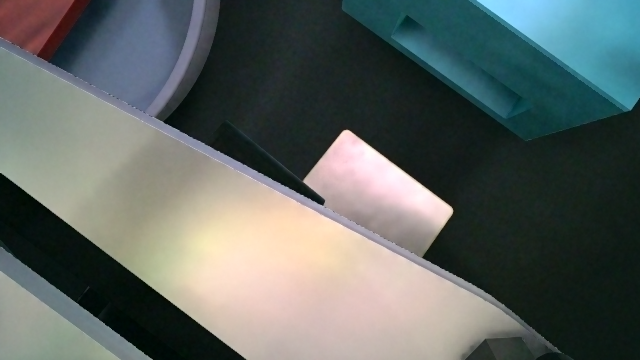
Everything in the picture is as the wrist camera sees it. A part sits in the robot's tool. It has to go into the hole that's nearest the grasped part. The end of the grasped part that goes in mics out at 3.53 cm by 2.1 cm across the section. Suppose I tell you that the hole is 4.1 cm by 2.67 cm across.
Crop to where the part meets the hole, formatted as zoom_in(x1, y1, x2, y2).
zoom_in(260, 0, 610, 350)
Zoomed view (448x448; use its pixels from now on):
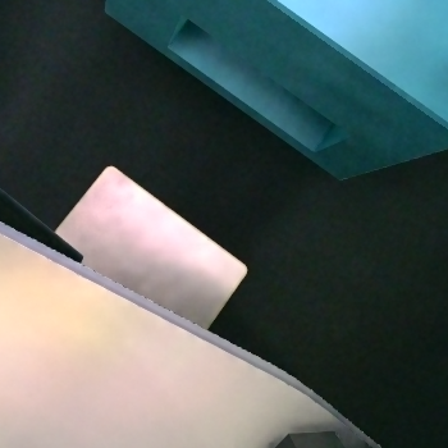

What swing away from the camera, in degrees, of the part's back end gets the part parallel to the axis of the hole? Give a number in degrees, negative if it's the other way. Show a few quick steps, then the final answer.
If it were straight, the part would be seen about 85° from end-on
It's seen about 74° from end-on
Its back end leans 85 - 74 = 11° closer to the camera, so its leading end points farther from the camera
Answer: 11

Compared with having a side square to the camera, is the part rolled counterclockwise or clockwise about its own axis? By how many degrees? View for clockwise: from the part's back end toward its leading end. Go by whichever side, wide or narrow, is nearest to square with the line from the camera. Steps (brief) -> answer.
Across its leading end, its midline runs from [104, 175] to [236, 276]
Square to the camera, that would run from [104, 175] to [237, 275]
So it's rolled about 2° clockwise
Answer: 2 deg clockwise

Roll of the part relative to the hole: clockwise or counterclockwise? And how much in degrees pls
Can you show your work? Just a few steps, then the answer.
Across its leading end, its midline runs from [104, 175] to [236, 276]
Matched to the hole, that would run from [104, 174] to [236, 276]
So it's rolled about 2° counterclockwise
Answer: 2 deg counterclockwise

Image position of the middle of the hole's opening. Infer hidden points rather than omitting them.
[252, 88]

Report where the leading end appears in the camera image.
[170, 225]

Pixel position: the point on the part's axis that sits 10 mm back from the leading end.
[142, 262]

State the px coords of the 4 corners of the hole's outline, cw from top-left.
[181, 14], [352, 136], [314, 152], [167, 47]

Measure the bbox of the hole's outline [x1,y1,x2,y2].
[167, 14, 352, 152]

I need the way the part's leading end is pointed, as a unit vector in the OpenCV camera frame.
[0.61, -0.77, 0.21]

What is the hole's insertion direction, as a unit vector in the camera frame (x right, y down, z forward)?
[0.59, -0.81, 0.03]

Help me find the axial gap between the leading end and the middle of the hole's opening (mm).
33.7

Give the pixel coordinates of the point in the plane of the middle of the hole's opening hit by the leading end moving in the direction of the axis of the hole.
[263, 96]
